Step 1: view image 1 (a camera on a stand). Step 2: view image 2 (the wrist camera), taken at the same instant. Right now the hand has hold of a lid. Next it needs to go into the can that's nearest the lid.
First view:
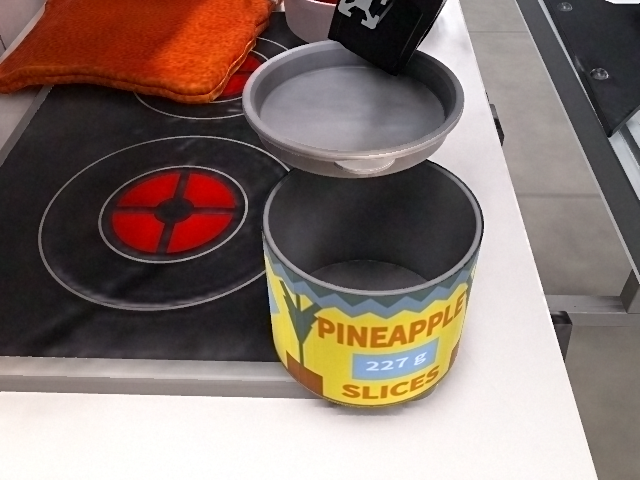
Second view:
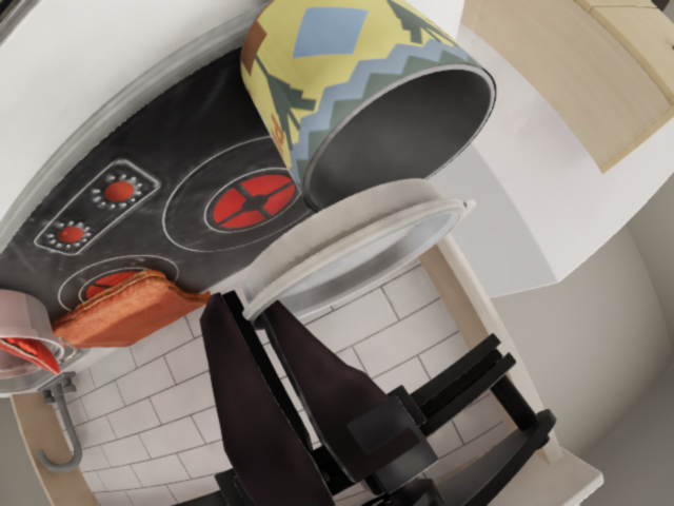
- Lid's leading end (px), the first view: (352, 118)
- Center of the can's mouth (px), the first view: (371, 213)
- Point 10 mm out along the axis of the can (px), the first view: (372, 185)
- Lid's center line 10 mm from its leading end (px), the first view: (352, 89)
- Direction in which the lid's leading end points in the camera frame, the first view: [0.02, 0.72, 0.69]
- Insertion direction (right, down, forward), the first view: [0.02, 0.72, 0.69]
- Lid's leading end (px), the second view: (342, 244)
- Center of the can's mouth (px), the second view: (407, 152)
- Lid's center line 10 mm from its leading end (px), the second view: (359, 277)
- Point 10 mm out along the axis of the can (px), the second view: (427, 180)
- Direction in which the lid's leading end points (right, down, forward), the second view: [-0.46, -0.86, 0.24]
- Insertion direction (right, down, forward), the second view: [-0.45, -0.86, 0.24]
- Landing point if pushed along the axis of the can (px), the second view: (321, 204)
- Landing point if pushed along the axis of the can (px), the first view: (351, 154)

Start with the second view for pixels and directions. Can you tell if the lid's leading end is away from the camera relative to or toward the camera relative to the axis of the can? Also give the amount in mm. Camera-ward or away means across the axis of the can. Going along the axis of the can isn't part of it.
Away, 0.1 mm

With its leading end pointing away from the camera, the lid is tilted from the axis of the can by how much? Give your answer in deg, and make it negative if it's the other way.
0

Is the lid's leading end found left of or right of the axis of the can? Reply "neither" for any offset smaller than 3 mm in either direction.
Left

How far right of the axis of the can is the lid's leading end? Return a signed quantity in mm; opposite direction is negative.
-28.5

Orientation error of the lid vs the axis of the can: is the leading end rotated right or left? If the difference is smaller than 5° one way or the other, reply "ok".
ok

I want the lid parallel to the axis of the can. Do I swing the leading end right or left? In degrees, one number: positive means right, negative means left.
0

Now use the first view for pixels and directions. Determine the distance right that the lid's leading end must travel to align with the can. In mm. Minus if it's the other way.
6.7

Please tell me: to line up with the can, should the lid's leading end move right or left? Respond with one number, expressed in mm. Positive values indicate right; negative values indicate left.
6.7
